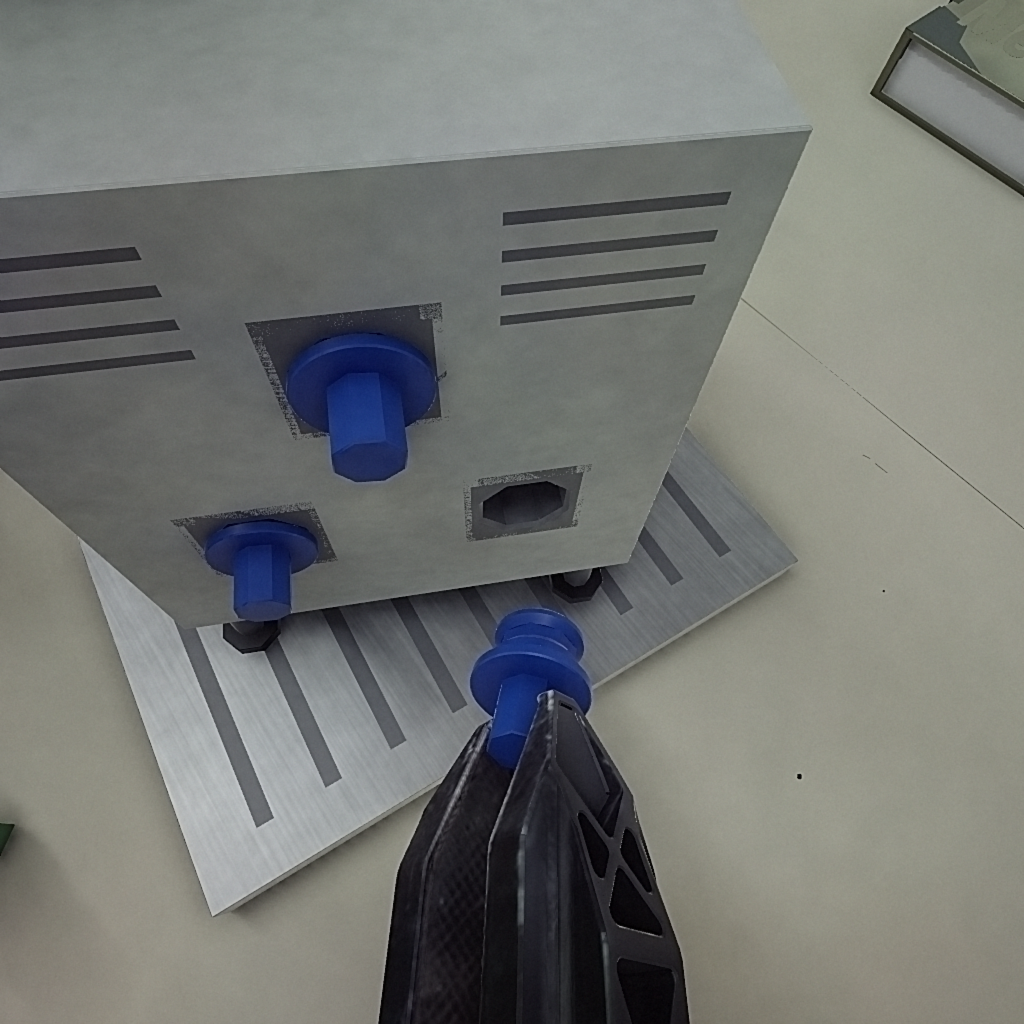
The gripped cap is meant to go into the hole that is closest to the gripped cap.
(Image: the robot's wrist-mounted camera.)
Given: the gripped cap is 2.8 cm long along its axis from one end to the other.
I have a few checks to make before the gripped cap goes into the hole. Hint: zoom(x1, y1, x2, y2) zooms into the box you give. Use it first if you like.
zoom(310, 390, 790, 870)
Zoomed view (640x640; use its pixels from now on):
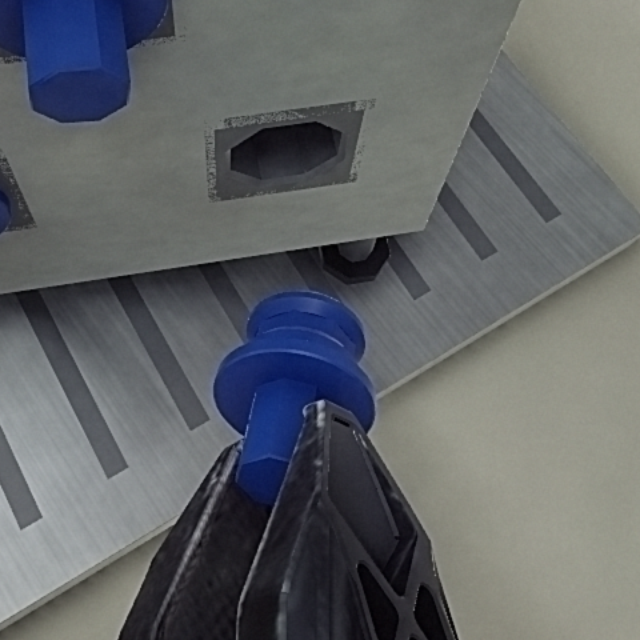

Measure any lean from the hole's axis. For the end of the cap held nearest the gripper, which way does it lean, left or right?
left

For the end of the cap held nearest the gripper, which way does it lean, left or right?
left

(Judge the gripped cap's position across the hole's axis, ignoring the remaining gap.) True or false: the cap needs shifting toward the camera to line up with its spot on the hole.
False

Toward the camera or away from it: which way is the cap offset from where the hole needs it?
Toward

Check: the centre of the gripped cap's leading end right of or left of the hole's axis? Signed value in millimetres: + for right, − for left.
-2.0

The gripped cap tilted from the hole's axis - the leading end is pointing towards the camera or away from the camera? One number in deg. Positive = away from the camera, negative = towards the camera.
27

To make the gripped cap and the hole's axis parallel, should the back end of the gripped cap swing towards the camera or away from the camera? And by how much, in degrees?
Away, 27 degrees
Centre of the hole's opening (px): [286, 155]
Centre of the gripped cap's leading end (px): [308, 324]
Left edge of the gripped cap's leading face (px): [253, 323]
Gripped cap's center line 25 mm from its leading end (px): [281, 464]
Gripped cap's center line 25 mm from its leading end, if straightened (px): [342, 493]
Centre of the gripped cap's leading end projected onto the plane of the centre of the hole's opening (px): [274, 155]
